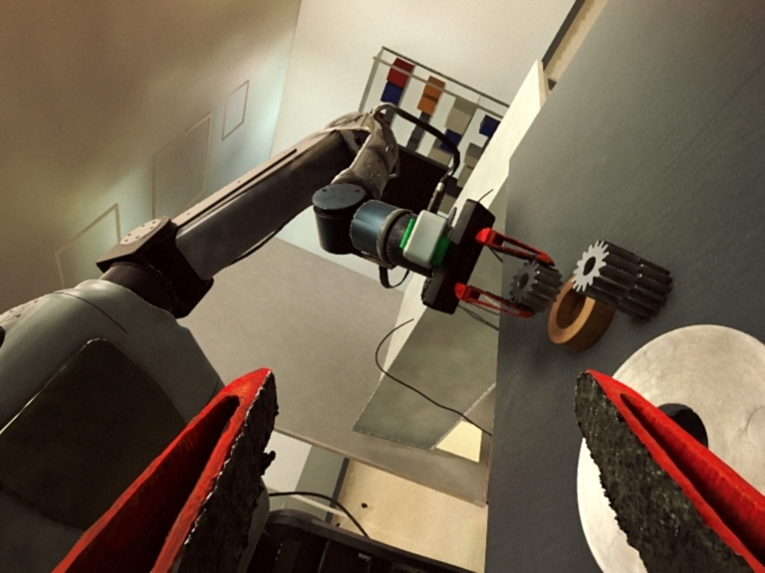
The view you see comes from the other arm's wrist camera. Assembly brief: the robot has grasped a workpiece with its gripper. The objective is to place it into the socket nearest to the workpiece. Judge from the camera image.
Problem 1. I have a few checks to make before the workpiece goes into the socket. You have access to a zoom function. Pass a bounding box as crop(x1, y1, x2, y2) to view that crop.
crop(510, 250, 630, 370)
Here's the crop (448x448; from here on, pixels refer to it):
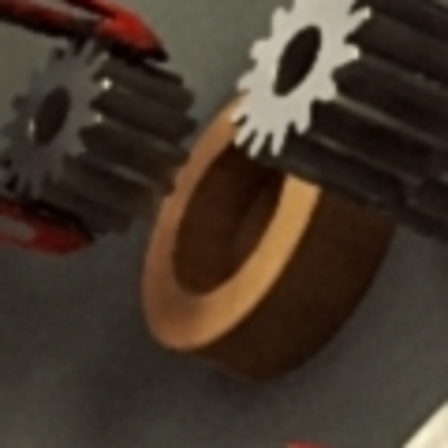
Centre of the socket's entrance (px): (227, 210)
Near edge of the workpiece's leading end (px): (183, 175)
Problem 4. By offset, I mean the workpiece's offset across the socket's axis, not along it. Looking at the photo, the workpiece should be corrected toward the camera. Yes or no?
Yes
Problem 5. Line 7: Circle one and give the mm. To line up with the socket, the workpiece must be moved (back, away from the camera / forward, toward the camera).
Forward, toward the camera, 3.4 mm
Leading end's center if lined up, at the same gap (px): (136, 170)
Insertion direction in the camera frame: [0.92, 0.40, 0.07]
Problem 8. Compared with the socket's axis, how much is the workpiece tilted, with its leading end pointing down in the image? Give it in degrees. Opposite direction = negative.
-0.3
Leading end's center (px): (138, 155)
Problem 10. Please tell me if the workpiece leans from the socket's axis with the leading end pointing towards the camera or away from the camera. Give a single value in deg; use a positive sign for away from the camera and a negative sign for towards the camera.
8.6
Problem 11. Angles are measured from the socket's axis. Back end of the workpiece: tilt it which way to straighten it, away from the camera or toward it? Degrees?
Away from the camera, 8.6°
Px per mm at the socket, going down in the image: 4.2
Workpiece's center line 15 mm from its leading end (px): (85, 132)
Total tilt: 8.6°
